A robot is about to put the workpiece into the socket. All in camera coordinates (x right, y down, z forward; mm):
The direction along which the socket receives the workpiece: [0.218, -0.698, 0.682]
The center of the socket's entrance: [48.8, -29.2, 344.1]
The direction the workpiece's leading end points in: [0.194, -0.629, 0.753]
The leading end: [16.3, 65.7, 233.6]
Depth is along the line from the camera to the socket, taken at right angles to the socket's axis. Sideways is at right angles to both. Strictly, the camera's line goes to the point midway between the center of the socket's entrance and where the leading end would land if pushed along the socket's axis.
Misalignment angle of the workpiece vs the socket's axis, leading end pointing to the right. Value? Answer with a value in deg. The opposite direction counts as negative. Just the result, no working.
-1

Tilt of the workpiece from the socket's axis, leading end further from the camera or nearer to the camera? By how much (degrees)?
6° further

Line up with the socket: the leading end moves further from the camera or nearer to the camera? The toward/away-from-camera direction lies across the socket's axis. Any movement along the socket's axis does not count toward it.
further
